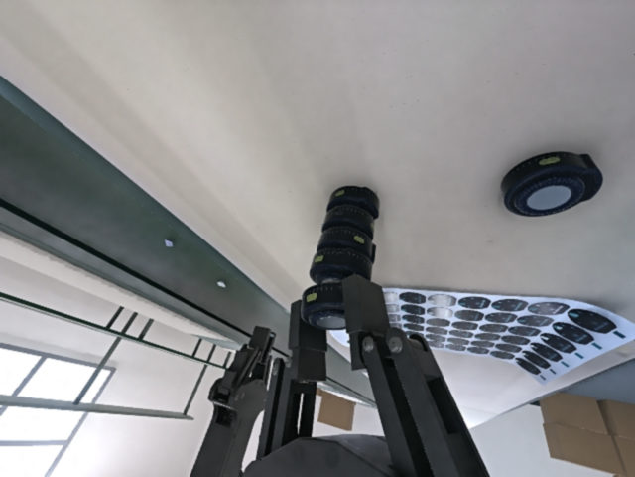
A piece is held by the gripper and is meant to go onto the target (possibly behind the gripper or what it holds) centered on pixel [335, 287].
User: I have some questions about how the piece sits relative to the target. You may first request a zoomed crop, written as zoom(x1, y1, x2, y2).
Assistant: zoom(300, 240, 400, 340)
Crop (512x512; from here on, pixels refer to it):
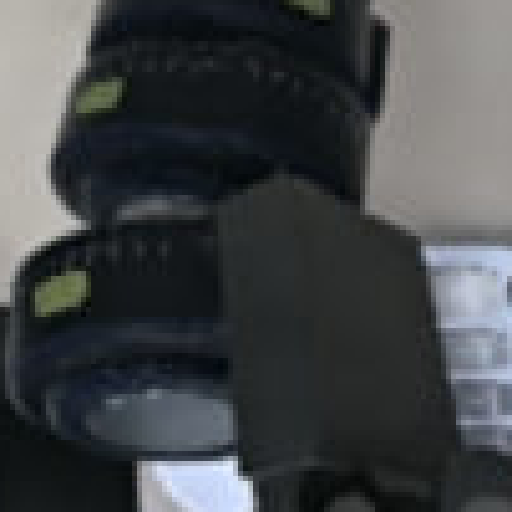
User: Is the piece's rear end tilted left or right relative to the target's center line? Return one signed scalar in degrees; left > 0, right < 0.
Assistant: -11
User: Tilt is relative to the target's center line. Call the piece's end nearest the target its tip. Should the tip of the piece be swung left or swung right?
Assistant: It should be swung right.
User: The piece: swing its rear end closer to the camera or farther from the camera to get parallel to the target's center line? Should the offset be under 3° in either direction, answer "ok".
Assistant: farther
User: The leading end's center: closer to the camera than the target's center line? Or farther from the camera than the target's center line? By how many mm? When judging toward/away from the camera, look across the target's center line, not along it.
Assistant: closer, 1.6 mm
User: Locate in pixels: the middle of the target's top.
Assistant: [185, 243]
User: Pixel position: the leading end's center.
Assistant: [178, 288]
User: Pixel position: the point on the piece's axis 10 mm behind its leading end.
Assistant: [179, 396]
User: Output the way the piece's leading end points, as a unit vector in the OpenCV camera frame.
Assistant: [0.03, -0.78, 0.62]
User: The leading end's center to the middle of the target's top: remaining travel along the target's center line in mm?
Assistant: 5.1 mm
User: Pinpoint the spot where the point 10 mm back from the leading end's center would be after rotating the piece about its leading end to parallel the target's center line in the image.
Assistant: [157, 396]
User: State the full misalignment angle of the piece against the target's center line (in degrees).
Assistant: 12°
